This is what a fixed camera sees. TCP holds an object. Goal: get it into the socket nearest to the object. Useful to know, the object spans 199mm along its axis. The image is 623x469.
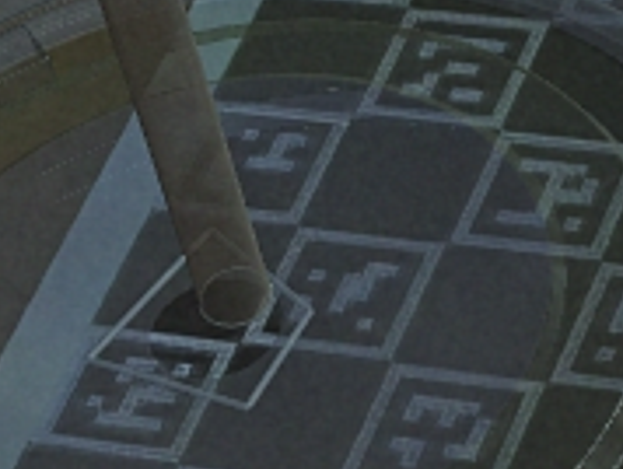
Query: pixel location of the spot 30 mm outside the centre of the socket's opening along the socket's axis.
(111, 48)
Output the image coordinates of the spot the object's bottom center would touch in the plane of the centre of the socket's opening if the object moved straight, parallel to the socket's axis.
(246, 333)
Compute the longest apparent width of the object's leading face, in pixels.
75 px
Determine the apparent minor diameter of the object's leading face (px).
59 px
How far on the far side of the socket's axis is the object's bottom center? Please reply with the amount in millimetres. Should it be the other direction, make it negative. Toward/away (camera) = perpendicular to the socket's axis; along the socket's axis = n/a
-3.4
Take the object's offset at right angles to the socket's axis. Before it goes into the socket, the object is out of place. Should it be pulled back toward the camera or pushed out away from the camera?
Pushed out
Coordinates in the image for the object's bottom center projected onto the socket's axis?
(187, 281)
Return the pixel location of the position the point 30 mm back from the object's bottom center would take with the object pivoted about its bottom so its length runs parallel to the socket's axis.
(149, 23)
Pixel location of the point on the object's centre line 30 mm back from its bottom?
(159, 57)
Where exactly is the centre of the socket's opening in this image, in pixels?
(199, 317)
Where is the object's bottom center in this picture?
(235, 297)
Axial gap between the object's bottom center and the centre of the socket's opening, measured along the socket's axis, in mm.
4.2 mm
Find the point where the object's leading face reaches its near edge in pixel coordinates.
(244, 326)
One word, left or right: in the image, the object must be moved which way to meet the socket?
left
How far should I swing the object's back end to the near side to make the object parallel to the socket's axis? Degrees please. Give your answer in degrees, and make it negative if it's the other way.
-7
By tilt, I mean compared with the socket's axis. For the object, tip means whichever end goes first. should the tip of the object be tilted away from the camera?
no
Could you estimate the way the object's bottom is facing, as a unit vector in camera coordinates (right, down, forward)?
[0.17, 0.56, 0.81]
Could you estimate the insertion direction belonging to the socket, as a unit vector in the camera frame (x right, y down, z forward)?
[0.20, 0.65, 0.73]
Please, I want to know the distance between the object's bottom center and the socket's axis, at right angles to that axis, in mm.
4.8 mm
